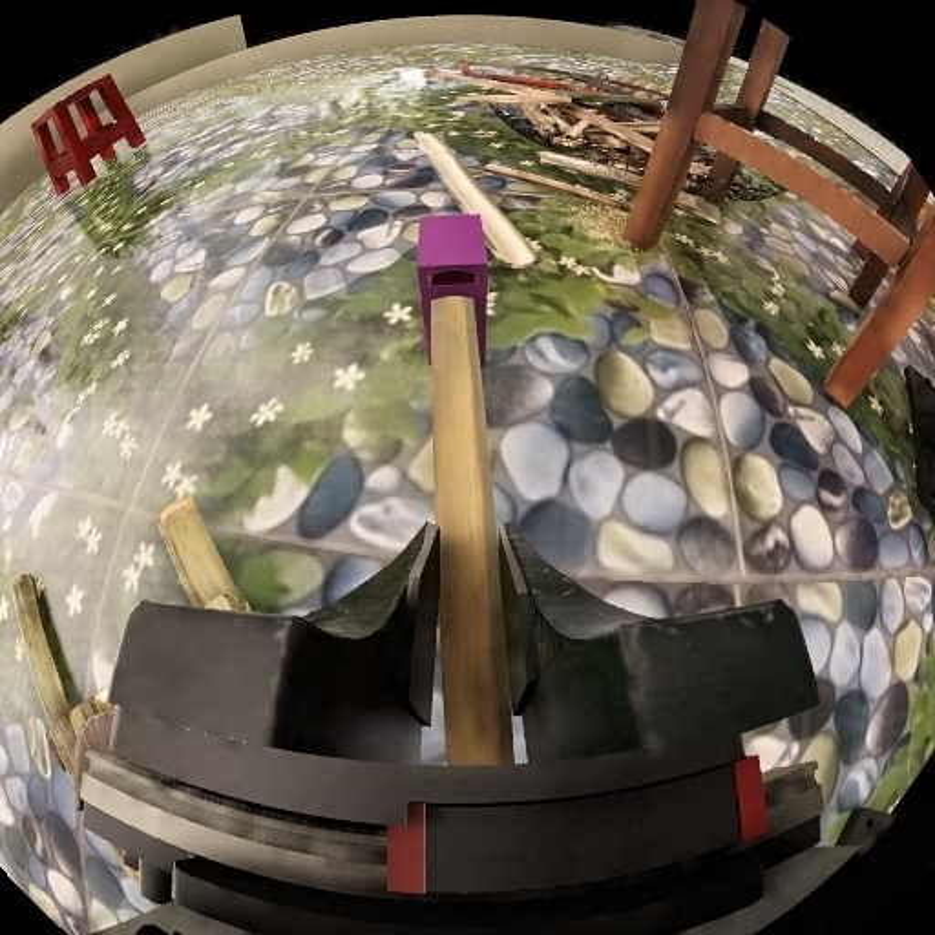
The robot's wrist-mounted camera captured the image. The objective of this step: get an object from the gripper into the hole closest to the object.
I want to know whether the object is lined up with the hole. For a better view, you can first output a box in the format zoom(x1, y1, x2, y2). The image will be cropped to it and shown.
zoom(340, 250, 530, 440)
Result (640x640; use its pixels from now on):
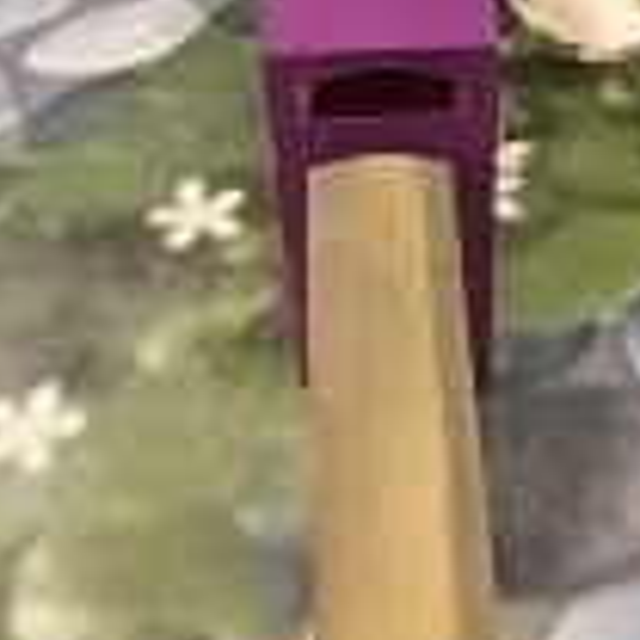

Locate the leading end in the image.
(379, 171)

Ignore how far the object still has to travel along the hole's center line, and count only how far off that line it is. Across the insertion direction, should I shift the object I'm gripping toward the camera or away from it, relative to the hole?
I should shift it toward the camera.

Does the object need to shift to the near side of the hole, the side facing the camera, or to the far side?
near

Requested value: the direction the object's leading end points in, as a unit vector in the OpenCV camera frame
[-0.06, -0.89, 0.46]

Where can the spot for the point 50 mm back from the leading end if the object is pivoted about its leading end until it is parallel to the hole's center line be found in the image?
(391, 415)

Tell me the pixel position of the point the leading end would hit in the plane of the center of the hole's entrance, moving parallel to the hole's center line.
(376, 110)

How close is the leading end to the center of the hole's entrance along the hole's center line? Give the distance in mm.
15.7 mm

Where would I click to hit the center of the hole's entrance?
(381, 92)
